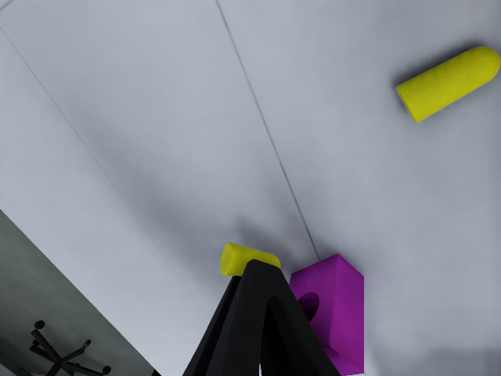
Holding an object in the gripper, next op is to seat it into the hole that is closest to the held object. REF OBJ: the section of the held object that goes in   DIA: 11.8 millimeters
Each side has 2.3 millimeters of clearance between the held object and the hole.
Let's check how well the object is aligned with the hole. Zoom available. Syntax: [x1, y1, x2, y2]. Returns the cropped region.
[190, 190, 360, 360]
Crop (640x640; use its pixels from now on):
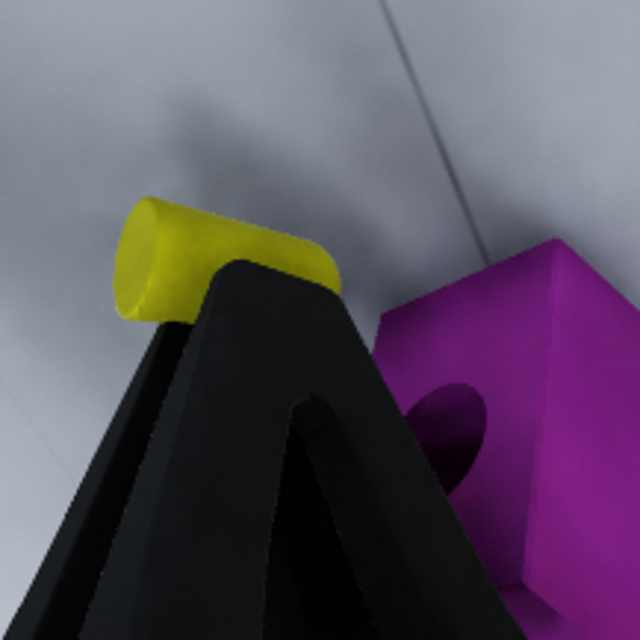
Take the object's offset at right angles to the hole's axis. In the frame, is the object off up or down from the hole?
up
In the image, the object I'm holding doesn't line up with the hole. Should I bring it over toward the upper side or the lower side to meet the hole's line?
lower
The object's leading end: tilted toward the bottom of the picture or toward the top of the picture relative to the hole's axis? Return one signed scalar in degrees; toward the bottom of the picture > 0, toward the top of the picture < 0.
-26
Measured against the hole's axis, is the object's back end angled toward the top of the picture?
no
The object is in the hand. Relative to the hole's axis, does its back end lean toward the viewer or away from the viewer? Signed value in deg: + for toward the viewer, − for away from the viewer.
6
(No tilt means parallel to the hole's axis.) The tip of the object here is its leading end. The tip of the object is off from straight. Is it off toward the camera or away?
away
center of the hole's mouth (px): (432, 444)
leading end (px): (334, 292)
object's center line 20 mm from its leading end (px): (173, 263)
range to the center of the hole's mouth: 14.3 cm
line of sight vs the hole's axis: 56 degrees
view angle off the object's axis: 61 degrees
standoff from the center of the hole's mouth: 21 mm
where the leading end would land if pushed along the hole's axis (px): (460, 398)
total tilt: 27 degrees
